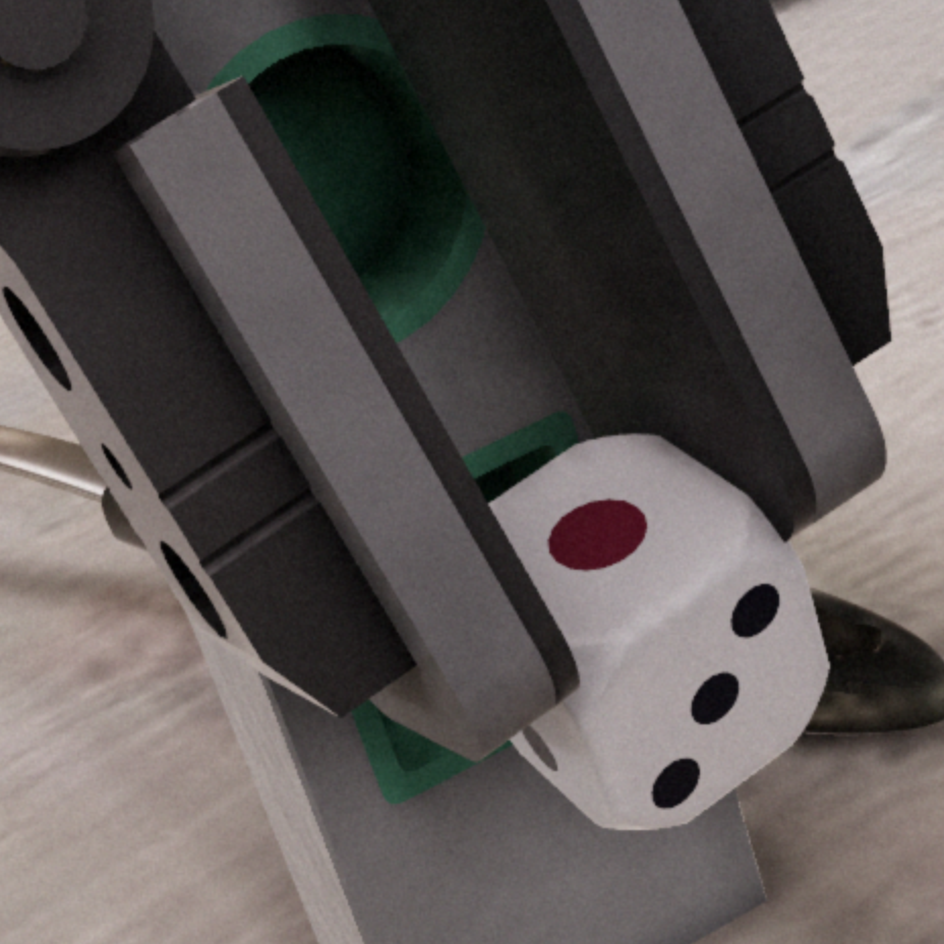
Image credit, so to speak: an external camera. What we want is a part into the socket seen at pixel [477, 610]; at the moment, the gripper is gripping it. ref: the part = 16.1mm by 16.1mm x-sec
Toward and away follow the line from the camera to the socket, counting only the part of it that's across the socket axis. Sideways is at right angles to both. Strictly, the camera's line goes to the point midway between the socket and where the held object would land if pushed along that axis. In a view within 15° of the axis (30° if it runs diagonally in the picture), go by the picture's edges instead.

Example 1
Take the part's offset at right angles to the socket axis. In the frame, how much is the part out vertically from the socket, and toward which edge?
5.1 mm, toward the top edge
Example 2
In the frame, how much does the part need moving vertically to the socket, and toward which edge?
5.1 mm, toward the bottom edge
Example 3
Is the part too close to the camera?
Yes.
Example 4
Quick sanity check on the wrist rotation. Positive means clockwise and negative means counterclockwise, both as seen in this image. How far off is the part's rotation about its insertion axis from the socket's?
-8°
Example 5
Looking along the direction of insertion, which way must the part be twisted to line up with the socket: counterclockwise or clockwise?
clockwise
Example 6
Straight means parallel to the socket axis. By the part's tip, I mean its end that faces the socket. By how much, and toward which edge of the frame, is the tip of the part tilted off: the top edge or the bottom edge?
5° toward the top edge
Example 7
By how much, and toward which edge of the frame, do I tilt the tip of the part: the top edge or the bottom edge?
5° toward the bottom edge
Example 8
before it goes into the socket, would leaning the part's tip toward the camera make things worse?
yes
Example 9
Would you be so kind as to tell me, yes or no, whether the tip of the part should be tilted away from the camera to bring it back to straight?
Yes
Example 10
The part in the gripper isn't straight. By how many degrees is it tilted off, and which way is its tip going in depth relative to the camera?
13°, tip toward the camera
